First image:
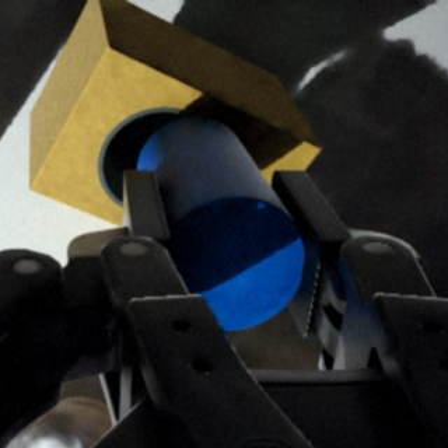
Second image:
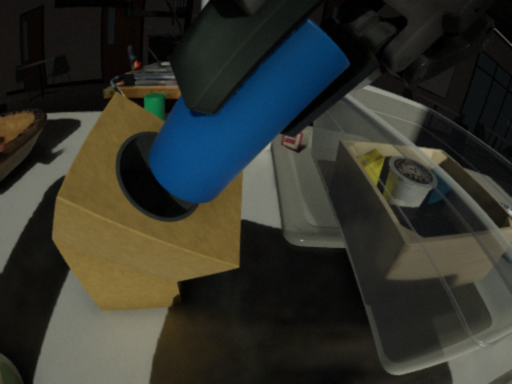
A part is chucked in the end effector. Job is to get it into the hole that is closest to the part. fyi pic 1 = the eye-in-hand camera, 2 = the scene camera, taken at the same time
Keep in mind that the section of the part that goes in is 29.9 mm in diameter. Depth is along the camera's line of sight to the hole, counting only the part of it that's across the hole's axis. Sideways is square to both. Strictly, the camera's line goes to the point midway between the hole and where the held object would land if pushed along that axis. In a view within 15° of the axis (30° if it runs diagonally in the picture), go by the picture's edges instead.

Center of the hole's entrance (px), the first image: (159,164)
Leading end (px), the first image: (191,169)
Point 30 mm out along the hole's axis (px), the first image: (176,226)
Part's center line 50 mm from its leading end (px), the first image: (225,247)
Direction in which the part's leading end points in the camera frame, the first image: [0.02, -0.43, 0.90]
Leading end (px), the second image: (186,168)
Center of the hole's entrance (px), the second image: (162,173)
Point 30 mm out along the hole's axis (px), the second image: (216,124)
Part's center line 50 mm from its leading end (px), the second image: (283,52)
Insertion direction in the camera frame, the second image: [-0.73, 0.38, 0.57]
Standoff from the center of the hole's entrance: 3.9 mm
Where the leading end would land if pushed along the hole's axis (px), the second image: (180,173)
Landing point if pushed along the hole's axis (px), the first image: (188,162)
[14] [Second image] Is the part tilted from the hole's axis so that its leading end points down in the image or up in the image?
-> Down
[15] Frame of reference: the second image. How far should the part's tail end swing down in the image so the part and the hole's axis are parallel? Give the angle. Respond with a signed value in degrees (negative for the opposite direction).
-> +10
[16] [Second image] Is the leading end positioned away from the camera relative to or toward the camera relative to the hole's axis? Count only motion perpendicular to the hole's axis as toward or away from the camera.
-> Away
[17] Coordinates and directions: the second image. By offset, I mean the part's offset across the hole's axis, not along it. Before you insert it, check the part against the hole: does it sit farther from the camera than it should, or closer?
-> Farther
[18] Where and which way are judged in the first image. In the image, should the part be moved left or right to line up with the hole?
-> Left
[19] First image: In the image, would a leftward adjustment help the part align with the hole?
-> Yes
